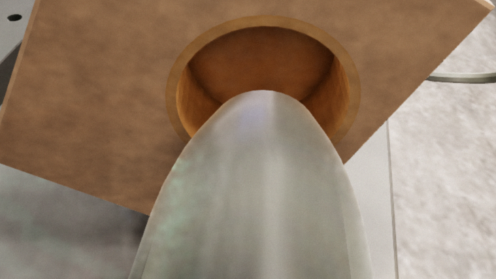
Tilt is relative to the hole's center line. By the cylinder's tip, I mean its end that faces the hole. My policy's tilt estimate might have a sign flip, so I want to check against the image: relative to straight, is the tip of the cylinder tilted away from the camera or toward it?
The tip is tilted away from the camera.
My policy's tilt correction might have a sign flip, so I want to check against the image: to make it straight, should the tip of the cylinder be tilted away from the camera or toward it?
The tip should be tilted toward the camera.
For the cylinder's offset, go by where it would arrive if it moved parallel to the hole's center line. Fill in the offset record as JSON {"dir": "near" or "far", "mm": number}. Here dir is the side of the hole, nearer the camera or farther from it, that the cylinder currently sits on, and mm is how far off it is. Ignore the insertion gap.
{"dir": "far", "mm": 4}
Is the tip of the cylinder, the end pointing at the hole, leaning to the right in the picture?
Yes
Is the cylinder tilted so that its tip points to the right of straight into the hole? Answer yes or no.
yes
